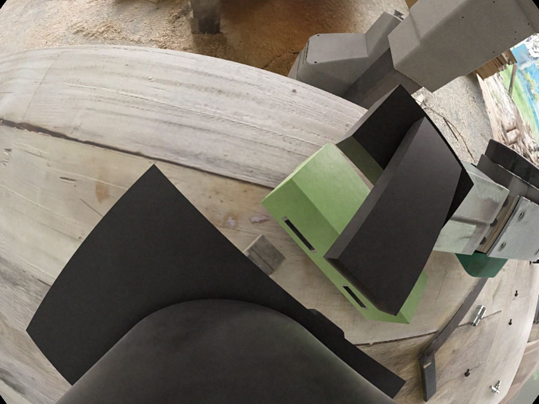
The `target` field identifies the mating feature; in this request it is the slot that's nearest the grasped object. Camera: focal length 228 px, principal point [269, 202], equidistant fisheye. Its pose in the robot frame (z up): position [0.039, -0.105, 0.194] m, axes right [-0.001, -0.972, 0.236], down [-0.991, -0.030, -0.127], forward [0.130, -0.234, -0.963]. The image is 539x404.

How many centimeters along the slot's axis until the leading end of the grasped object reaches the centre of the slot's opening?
1.6 cm
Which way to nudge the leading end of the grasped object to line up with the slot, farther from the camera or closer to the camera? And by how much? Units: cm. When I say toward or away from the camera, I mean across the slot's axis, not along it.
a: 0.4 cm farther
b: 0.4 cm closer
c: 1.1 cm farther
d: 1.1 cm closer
d
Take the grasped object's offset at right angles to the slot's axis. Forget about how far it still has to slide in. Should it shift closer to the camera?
Yes
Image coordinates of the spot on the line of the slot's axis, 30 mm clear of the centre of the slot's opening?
[273, 265]
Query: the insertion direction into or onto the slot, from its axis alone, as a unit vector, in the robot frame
[0.66, -0.71, -0.23]
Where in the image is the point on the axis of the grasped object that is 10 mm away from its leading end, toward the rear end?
[265, 255]
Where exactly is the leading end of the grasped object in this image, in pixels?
[273, 246]
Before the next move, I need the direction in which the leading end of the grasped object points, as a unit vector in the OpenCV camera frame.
[0.62, -0.58, 0.53]
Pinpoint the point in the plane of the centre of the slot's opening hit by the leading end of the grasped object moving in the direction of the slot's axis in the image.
[286, 232]
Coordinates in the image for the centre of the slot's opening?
[299, 235]
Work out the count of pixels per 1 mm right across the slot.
1.4
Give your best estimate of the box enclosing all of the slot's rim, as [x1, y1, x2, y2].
[283, 219, 315, 250]
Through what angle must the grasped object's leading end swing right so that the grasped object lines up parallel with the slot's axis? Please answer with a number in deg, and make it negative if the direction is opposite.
0
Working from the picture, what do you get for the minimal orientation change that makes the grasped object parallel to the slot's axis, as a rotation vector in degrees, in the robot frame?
[-3, -3, 1]
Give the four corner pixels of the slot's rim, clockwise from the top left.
[283, 221], [288, 219], [315, 249], [310, 250]
